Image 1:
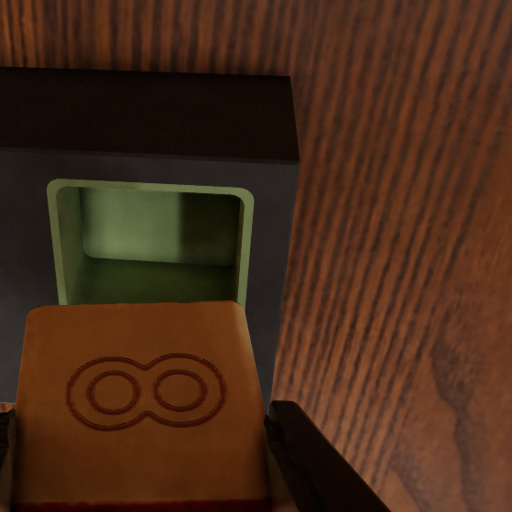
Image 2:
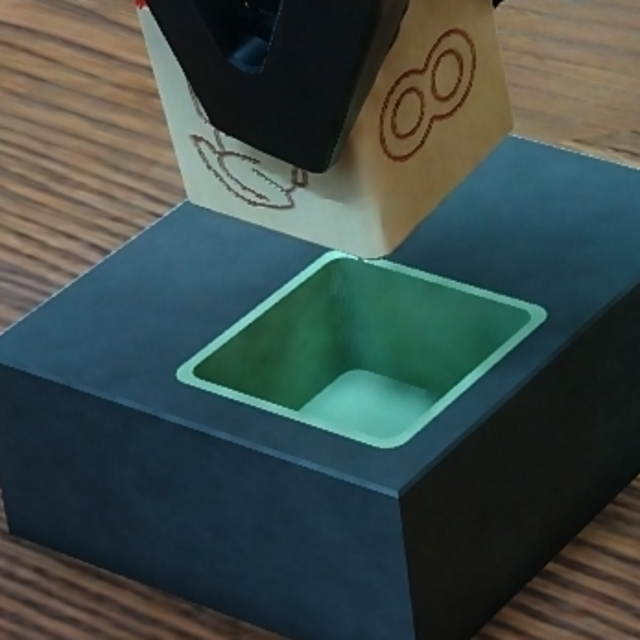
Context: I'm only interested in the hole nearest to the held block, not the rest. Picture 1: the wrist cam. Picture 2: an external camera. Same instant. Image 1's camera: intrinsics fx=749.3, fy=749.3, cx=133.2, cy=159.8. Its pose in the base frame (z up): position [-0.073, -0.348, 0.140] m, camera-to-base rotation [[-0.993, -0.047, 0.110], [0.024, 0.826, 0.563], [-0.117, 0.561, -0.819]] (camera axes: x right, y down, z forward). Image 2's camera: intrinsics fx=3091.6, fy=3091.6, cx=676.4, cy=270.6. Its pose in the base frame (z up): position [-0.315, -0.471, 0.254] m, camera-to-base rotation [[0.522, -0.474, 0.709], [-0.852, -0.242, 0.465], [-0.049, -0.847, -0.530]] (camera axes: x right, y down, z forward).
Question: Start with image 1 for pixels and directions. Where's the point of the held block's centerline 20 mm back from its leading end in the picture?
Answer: [141, 499]
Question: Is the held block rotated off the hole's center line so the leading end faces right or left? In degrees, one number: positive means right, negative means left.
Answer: -8
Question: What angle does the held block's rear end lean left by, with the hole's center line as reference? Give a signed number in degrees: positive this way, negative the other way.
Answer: -8
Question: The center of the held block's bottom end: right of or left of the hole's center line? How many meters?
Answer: Right, 0.0005 m
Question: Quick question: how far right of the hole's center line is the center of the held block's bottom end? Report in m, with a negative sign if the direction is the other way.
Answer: +0.0005
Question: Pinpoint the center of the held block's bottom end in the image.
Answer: [136, 374]
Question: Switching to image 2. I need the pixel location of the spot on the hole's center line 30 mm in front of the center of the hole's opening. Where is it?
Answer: [338, 138]
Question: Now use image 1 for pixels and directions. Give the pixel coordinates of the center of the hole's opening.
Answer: [149, 262]
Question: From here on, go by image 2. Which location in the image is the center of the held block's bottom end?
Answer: [353, 163]
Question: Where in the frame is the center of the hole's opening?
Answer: [363, 343]
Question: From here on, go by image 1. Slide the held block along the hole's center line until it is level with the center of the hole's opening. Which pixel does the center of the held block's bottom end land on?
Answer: [154, 251]
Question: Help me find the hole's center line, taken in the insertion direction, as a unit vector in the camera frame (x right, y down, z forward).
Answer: [0.12, -0.56, 0.82]
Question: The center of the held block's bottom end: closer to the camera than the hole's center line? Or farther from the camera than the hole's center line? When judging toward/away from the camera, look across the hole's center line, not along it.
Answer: Closer
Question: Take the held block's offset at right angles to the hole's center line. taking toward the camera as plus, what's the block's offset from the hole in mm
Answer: +2.7 mm
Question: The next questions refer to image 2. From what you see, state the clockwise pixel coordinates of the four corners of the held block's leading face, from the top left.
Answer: [181, 204], [327, 68], [522, 123], [380, 267]
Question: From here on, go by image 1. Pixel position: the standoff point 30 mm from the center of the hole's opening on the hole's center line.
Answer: [129, 398]
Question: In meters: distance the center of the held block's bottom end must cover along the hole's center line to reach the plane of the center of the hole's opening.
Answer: 0.0276 m
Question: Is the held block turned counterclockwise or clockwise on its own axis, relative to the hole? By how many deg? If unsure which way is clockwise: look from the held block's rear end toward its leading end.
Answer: Clockwise, 1°
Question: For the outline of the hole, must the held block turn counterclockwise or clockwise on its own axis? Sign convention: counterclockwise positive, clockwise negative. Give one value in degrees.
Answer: +1
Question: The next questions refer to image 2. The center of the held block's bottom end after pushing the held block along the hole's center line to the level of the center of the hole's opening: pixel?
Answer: [375, 352]
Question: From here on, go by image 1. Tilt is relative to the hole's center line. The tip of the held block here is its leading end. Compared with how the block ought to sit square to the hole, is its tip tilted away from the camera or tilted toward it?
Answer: Away from the camera
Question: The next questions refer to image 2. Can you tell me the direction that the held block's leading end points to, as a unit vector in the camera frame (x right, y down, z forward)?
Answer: [0.11, 0.77, 0.63]
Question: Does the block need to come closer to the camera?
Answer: No.
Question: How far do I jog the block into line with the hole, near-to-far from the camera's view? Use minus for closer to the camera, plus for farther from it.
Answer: +2.4 mm
